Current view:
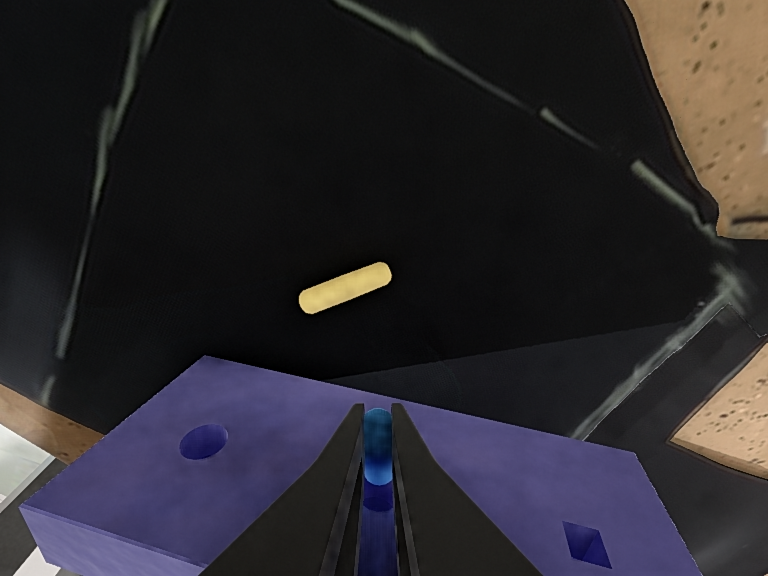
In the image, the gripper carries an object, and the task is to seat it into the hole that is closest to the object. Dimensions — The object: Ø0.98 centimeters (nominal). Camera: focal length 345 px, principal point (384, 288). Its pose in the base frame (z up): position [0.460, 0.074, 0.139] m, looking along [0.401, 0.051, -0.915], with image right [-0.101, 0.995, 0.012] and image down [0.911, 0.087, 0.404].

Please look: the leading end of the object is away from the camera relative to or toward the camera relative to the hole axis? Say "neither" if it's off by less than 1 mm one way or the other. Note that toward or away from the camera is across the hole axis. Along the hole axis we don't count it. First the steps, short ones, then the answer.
Leading end at (379, 474), hole at (378, 487)
Gap along the axis ≈ 2.4 mm
Pushed straight in, it lands at (379, 479)
Its miss has a component of 8.2 px away from the camera
Scale that way ≈ 2.85 px/mm
Offset = 8.2 / 2.85 = 2.9 mm
Final answer: Away
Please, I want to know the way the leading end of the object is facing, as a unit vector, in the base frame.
[0.99, 0.13, -0.02]
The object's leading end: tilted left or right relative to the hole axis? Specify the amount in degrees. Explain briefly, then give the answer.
Leading end at (379, 474)
20 mm back along its center line: (377, 428)
If it were straight, that would be at (386, 428)
The difference has a component of 8.3 px left
At about 3.34 px/mm, that's 8.3 / 3.34 = 2.5 mm
Its rear end leans asin(2.5 / 20) = 7° that way, so its leading end points right
Final answer: Right, 7°
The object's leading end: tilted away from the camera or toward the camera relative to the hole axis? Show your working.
If it were straight, the object would be seen about 38° from end-on
It's seen about 37° from end-on
Its rear end leans 38 - 37 = 1° toward the camera, so its leading end points away from the camera
Final answer: Away
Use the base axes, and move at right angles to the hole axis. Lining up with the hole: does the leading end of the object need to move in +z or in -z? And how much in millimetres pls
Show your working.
Move right ≈ 0.2 mm, along [0.00, 0.99, 0.12]
Move away from the camera ≈ -2.9 mm, along [0.00, 0.12, -0.99]
z: 0.2 × 0.12 + -2.9 × -0.99 = 2.9 mm
Final answer: +z, 2.9 mm
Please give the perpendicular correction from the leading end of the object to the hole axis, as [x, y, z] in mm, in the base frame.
[0.0, -0.1, 2.9]
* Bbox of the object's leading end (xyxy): [365, 461, 394, 488]
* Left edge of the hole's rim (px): (355, 483)
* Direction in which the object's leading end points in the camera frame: [0.03, 0.91, 0.42]
